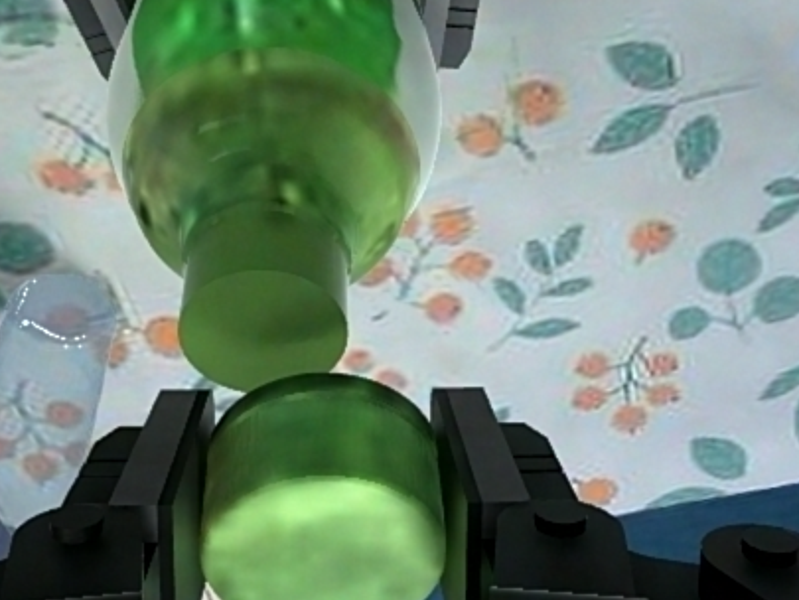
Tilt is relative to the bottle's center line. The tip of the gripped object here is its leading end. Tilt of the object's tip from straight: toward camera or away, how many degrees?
Away, 4°
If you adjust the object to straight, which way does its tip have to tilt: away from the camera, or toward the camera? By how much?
Toward the camera, 4 degrees
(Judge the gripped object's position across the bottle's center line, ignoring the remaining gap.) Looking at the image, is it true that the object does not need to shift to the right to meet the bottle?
Yes
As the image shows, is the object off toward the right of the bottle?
Yes
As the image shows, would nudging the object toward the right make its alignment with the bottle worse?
Yes
